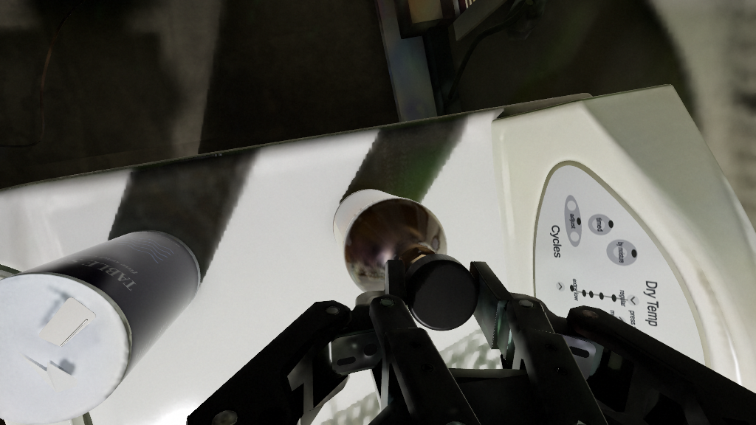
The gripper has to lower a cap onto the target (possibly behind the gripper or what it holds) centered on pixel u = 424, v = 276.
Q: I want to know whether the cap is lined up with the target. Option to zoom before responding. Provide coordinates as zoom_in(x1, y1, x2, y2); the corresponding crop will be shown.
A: zoom_in(380, 250, 480, 350)
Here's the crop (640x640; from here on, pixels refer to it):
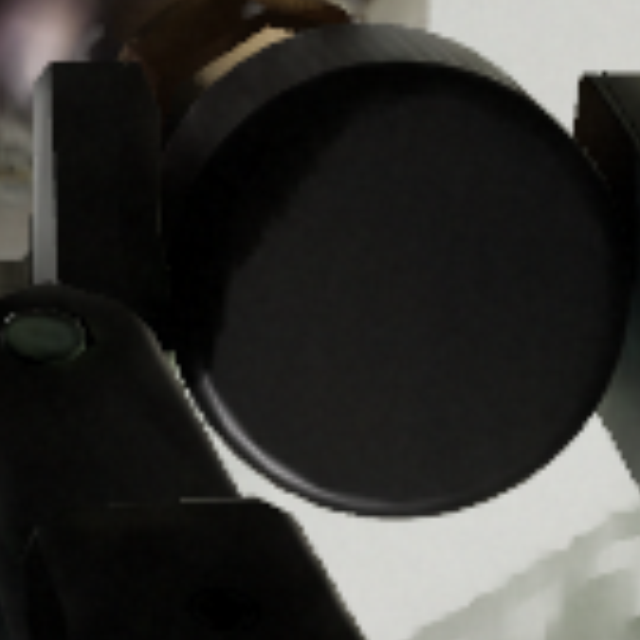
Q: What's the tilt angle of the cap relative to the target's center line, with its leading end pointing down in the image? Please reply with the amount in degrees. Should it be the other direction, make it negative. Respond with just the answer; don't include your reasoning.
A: 4
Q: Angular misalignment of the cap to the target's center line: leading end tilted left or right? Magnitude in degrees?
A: Right, 10°
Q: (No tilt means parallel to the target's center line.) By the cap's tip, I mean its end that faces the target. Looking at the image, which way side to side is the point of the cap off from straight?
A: Right
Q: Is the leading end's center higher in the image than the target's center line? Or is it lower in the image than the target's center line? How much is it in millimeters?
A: Higher, 0.1 mm
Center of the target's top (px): [284, 166]
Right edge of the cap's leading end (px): [580, 234]
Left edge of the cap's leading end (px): [144, 240]
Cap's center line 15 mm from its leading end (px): [402, 296]
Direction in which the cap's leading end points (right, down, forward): [-0.01, -0.05, 1.00]
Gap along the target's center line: 17.9 mm
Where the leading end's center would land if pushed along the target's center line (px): [284, 164]
